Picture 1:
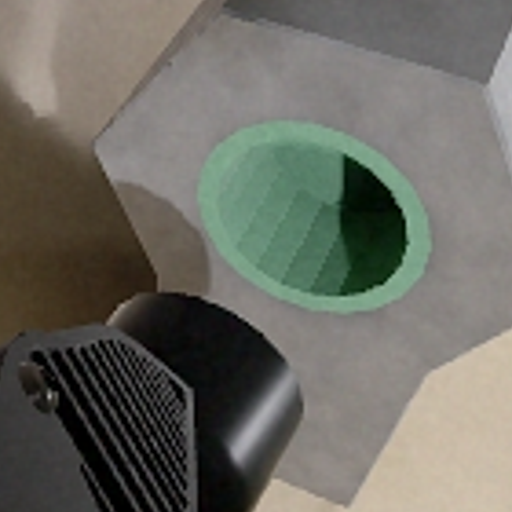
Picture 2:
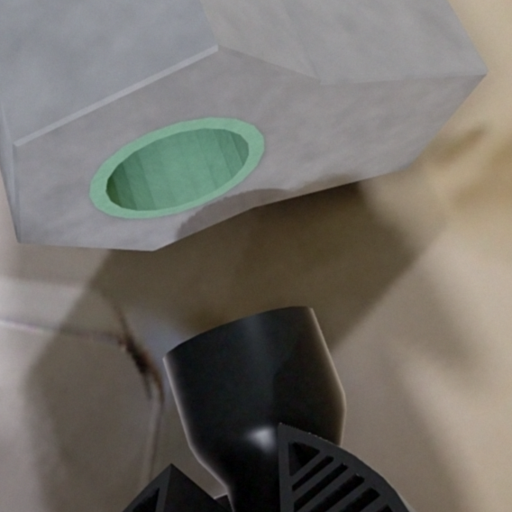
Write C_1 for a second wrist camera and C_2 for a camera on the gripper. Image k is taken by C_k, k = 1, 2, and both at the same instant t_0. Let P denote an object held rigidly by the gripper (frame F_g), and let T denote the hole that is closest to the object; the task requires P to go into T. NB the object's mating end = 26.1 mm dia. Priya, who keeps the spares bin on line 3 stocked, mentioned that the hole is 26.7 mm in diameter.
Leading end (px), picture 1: (202, 375)
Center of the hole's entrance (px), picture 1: (309, 221)
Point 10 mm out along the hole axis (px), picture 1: (285, 267)
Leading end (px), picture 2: (238, 336)
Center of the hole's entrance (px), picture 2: (178, 172)
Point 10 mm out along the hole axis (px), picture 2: (195, 220)
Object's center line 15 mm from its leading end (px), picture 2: (268, 424)
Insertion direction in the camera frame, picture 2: [-0.31, -0.87, 0.39]
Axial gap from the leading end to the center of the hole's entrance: 31.0 mm
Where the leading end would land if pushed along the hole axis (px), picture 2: (183, 180)
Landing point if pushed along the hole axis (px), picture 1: (286, 222)
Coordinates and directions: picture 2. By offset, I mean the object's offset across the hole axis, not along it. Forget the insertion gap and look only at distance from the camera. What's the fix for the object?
Move it toward the camera.
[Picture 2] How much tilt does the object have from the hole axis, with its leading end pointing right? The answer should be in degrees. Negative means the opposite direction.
1
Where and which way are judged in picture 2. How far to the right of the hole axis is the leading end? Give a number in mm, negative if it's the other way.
0.3
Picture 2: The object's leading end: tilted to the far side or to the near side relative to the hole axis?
Near side
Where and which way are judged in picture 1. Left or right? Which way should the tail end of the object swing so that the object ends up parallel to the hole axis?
Right
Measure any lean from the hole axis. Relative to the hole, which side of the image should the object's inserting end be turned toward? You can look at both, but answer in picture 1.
Left
